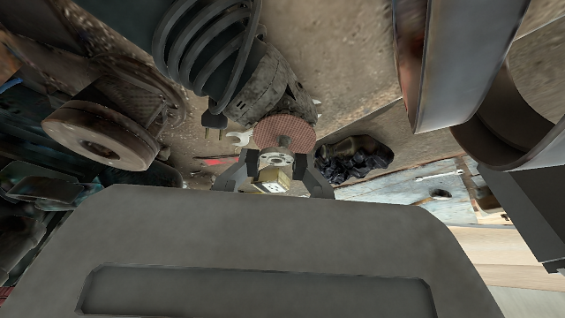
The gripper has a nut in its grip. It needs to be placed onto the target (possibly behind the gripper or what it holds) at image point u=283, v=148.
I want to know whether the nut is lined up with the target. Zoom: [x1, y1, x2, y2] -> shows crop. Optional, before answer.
[230, 100, 330, 200]
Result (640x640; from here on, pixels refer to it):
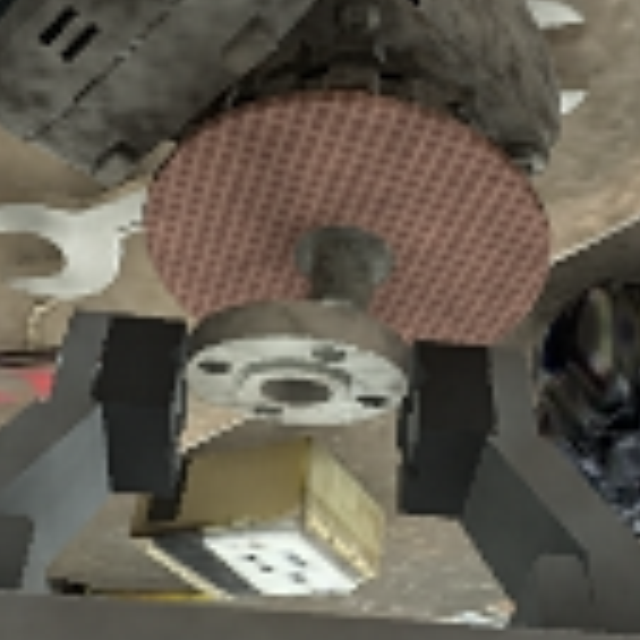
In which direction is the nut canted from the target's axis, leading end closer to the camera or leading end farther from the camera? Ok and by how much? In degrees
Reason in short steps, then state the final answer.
Leading end at (299, 350)
10 mm back along its center line: (293, 419)
If it were straight, that would be at (290, 412)
The difference has a component of 8.2 px farther from the camera
At about 4.07 px/mm, that's 8.2 / 4.07 = 2.0 mm
Its rear end leans asin(2.0 / 10) = 12° that way, so its leading end points closer to the camera
So: Closer, 12 degrees
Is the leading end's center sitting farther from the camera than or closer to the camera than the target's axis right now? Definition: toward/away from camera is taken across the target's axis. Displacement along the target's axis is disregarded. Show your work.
Leading end at (299, 350), target at (337, 313)
Gap along the axis ≈ 14.8 mm
Pushed straight on, it lands at (311, 268)
Its miss has a component of 41.9 px closer to the camera
Scale that way ≈ 4.29 px/mm
Offset = 41.9 / 4.29 = 9.8 mm
So: Closer
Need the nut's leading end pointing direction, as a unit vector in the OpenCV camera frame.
[0.06, -0.92, 0.39]
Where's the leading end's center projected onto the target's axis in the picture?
(328, 394)
